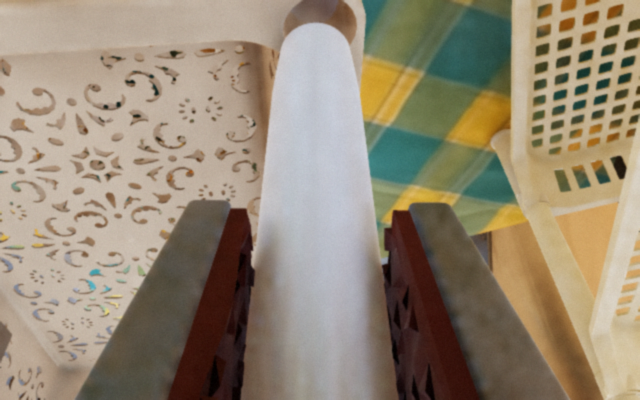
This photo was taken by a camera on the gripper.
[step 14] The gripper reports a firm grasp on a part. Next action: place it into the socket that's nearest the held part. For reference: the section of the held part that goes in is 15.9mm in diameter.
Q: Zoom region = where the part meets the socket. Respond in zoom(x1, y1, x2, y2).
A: zoom(150, 0, 470, 320)
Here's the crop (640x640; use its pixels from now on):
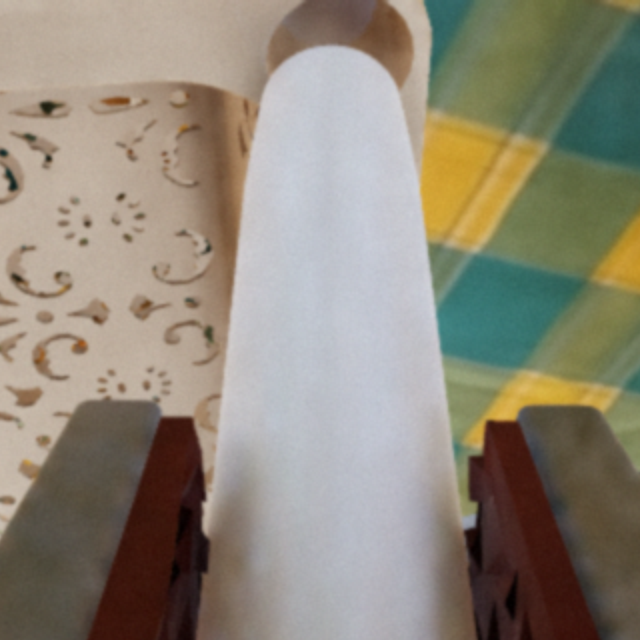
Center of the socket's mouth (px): [340, 59]
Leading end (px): [331, 110]
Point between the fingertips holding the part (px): [337, 528]
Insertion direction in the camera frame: [-0.12, -0.76, 0.64]
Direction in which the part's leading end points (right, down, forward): [-0.01, -0.67, 0.74]
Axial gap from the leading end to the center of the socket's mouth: 6.1 mm
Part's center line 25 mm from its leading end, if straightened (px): [361, 268]
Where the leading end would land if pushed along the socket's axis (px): [324, 77]
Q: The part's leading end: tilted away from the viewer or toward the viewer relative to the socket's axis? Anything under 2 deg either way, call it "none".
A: Away
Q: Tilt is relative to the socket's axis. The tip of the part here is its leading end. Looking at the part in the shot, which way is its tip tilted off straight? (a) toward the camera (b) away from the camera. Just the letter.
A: b
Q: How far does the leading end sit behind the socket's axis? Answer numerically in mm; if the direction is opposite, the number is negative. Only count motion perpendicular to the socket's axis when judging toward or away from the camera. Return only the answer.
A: 1.9
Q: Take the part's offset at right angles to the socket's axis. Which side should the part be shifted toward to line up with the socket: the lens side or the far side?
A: the lens side
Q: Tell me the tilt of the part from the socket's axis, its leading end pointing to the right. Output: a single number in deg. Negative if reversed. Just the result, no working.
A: 5
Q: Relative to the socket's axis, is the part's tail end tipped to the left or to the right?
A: Left
